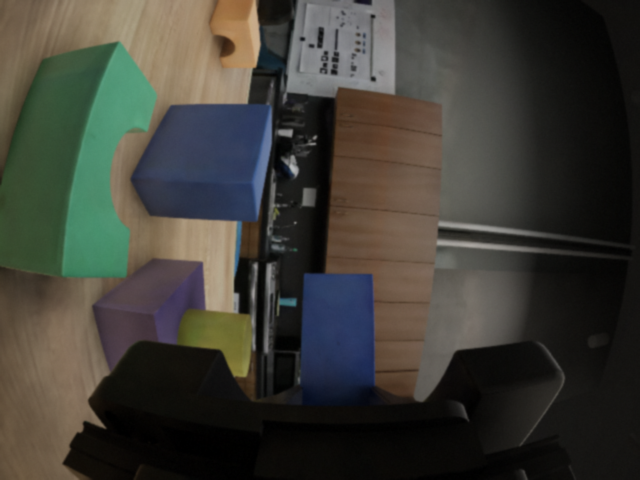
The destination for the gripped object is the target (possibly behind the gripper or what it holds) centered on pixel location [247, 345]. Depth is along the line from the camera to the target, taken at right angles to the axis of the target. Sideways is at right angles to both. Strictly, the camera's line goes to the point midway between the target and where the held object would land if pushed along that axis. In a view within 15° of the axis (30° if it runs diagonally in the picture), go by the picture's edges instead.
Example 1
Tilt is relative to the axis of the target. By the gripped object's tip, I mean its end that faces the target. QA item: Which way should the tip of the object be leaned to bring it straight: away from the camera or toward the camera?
The tip should be leaned 7.9° toward the camera.
